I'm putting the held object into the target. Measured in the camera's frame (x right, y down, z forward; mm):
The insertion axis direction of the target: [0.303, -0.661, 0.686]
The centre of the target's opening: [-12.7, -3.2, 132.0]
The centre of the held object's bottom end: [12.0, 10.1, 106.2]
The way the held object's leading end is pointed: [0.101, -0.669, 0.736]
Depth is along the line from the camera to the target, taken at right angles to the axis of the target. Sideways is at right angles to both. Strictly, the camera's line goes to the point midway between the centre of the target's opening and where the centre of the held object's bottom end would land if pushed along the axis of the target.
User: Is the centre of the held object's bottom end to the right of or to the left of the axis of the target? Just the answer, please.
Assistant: Right
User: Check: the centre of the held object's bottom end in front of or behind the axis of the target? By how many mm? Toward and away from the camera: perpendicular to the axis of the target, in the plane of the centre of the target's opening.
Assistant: In front, 17.2 mm
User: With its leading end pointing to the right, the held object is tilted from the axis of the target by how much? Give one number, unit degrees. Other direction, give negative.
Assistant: -10.9
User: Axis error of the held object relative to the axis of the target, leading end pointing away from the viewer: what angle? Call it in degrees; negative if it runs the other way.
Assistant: 5.1
